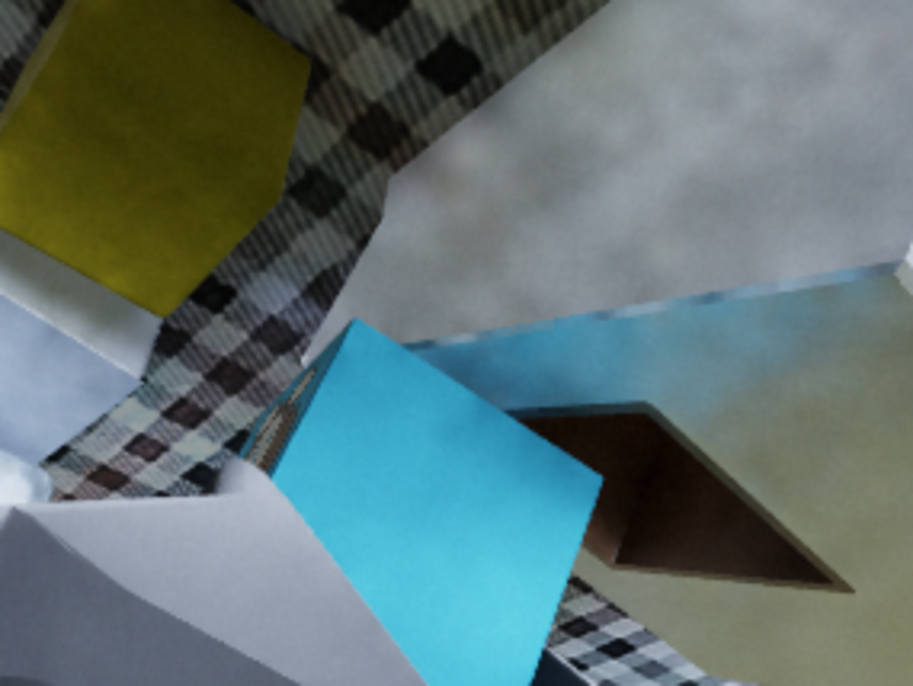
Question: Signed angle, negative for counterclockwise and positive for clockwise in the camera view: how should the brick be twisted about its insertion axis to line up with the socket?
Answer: 17°

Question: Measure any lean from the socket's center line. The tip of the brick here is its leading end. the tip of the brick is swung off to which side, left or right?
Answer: left

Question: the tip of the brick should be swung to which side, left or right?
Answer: right

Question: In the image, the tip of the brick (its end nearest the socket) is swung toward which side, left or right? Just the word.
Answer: left

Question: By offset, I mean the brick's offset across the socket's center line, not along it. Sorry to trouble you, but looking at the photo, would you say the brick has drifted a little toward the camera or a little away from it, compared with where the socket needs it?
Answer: toward

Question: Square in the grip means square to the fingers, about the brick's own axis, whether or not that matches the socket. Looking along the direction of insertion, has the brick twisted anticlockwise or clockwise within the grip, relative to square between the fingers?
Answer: anticlockwise

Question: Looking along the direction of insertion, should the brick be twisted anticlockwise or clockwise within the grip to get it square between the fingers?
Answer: clockwise

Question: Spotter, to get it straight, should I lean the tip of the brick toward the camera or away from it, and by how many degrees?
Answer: Toward the camera, 9°

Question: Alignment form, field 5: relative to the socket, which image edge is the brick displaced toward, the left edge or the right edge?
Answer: Left edge

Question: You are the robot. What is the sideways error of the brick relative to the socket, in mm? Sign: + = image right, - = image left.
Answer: -25 mm
